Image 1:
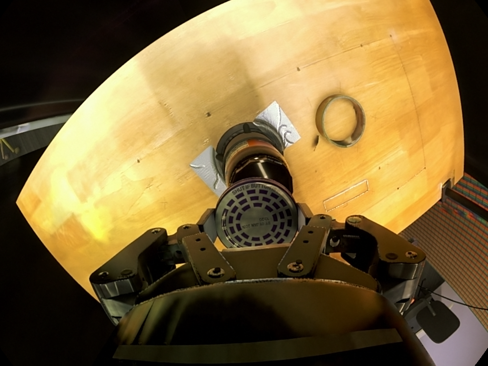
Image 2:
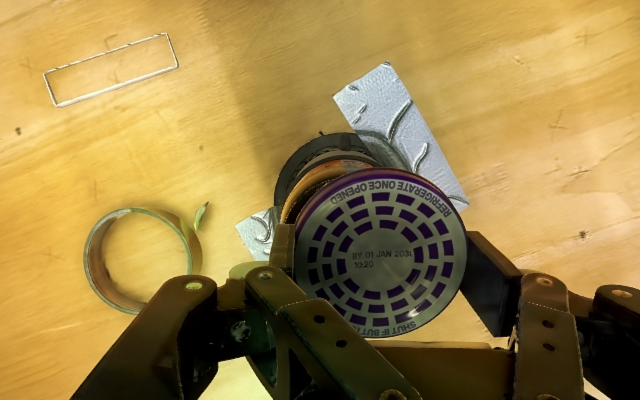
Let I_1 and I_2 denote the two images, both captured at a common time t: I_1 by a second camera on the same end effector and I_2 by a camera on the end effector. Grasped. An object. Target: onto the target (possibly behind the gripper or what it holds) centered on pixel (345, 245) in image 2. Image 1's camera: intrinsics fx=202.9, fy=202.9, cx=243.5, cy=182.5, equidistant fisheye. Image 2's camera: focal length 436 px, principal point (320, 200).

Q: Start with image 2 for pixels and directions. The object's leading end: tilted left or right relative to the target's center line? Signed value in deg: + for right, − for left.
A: -5

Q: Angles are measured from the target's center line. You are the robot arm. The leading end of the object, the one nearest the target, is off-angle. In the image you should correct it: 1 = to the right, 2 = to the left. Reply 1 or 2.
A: 1

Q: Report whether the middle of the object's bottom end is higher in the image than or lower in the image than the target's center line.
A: Higher

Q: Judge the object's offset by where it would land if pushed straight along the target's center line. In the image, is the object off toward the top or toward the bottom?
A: Top

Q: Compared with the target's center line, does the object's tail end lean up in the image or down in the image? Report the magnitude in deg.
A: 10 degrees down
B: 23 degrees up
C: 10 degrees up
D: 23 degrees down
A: A

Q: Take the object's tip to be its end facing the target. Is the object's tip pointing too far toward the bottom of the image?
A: No
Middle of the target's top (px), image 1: (262, 190)
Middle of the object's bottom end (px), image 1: (256, 218)
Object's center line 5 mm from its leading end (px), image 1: (256, 221)
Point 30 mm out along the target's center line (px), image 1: (268, 205)
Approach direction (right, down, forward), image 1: [-0.07, -0.37, 0.93]
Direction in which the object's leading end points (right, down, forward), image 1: [0.04, -0.22, 0.97]
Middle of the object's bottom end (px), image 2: (376, 251)
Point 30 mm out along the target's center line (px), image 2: (346, 263)
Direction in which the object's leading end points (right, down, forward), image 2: [-0.04, -0.30, 0.95]
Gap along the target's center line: 36.2 mm
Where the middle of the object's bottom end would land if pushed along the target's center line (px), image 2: (369, 231)
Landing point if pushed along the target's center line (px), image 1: (251, 198)
